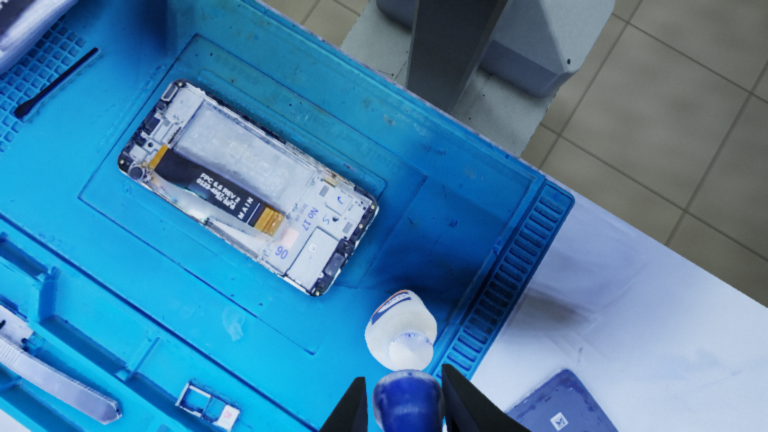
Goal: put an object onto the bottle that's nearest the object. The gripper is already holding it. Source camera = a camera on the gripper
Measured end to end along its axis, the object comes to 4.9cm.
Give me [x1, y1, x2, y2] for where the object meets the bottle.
[300, 242, 490, 432]
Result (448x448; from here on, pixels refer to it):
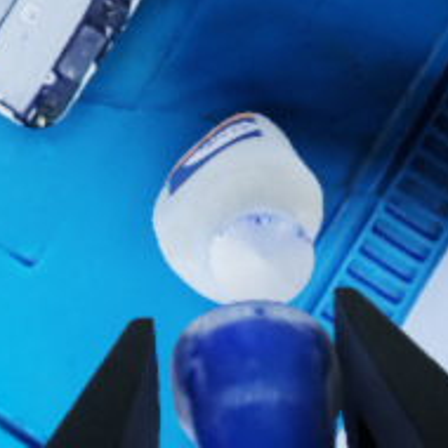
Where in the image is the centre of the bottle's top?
(261, 258)
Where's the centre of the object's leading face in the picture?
(252, 362)
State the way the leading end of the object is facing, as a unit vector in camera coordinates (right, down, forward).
[-0.06, -0.25, 0.97]
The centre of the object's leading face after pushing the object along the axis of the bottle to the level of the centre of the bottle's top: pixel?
(242, 292)
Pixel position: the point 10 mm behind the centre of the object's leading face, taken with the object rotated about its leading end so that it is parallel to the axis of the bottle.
(258, 401)
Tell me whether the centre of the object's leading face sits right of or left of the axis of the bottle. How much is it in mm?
4 mm left
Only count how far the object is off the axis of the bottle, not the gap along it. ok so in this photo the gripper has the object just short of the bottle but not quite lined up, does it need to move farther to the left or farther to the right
farther to the right
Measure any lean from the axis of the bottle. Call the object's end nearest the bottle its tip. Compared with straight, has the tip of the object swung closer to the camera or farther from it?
closer
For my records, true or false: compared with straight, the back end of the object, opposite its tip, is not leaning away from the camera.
False
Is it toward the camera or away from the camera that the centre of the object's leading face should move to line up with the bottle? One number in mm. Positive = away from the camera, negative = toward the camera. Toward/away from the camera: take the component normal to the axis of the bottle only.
-5
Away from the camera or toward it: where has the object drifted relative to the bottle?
Away from it
